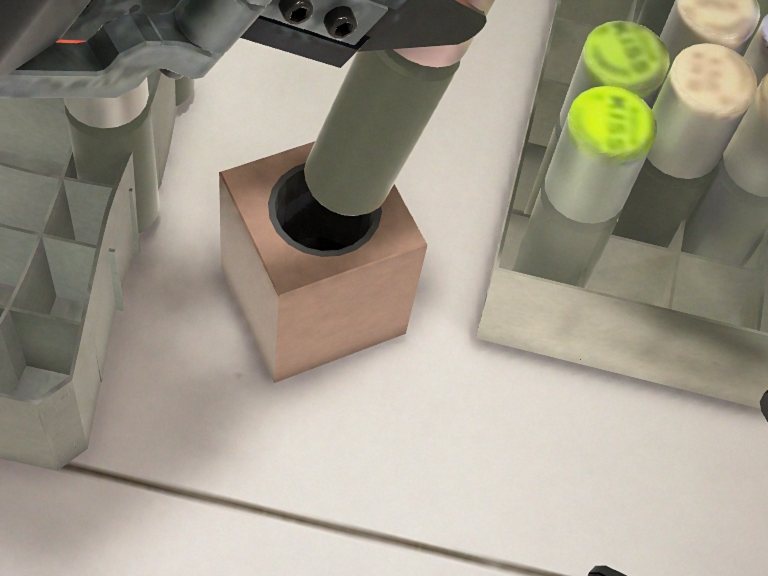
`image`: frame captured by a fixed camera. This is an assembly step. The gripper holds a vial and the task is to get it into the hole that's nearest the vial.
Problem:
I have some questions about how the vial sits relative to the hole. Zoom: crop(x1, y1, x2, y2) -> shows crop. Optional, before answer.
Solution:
crop(160, 0, 470, 310)
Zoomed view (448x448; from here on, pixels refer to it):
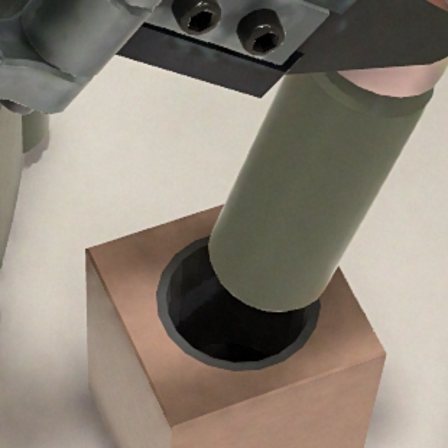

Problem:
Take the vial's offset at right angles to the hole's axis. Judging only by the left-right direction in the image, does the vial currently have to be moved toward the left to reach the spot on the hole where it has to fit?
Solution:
Yes

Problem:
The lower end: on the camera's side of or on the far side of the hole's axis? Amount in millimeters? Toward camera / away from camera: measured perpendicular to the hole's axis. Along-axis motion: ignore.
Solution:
far side, 1.4 mm

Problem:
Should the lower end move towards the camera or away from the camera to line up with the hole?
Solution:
towards

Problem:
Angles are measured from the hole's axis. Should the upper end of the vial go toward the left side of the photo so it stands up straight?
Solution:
Yes

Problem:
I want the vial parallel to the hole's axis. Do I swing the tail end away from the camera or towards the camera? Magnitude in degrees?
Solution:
towards, 8°

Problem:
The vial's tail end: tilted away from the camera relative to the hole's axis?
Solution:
yes
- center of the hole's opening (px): (238,300)
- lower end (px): (265,267)
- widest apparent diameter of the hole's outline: 144 px
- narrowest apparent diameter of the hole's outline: 121 px
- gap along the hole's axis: 8.3 mm
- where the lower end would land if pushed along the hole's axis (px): (261,295)
